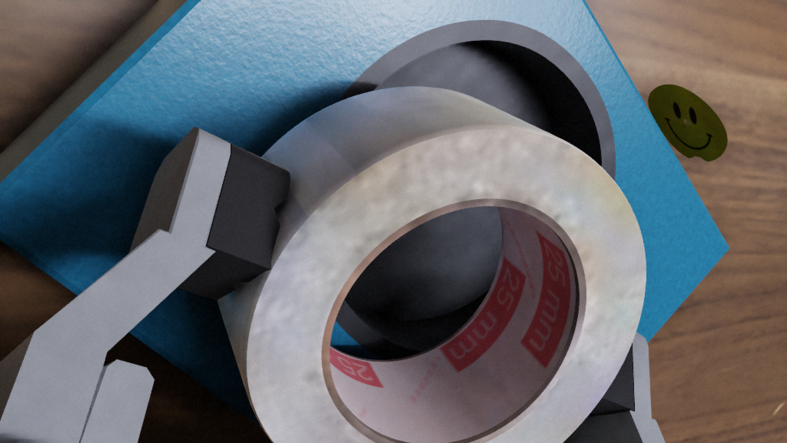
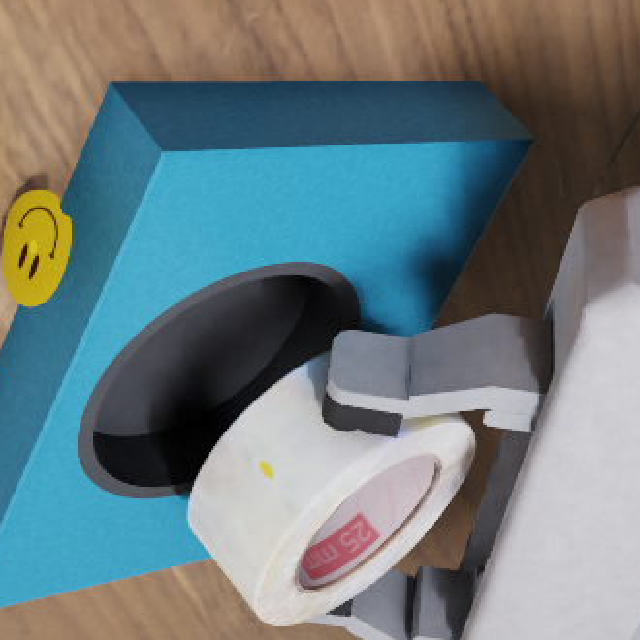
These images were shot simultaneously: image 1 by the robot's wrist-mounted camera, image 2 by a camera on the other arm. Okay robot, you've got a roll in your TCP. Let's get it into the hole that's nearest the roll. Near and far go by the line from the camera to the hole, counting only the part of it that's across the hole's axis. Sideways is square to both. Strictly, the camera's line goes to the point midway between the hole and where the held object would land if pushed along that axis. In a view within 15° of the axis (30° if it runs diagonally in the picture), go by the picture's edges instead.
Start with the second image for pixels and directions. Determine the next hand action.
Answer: Swing the roll's rear end 5 degrees to the left and 5 degrees nearer to the camera, pivoting on its leading end. Move the roll 0.6 cm to the left and 2.3 cm nearer to the camera. Then push it straight in.
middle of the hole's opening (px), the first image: x=472, y=202
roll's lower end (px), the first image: x=397, y=257
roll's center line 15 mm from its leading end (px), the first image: x=428, y=293
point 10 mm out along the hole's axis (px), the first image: x=499, y=215
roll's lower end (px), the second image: x=296, y=441
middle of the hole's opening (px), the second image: x=223, y=385
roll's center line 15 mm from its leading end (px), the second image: x=333, y=484
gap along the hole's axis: 1.1 cm
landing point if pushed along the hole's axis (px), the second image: x=273, y=409
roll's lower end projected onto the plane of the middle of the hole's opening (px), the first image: x=372, y=239

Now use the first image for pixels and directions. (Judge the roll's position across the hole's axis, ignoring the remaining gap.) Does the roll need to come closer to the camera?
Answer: No.

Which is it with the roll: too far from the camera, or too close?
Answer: Too close to the camera, 16 mm.
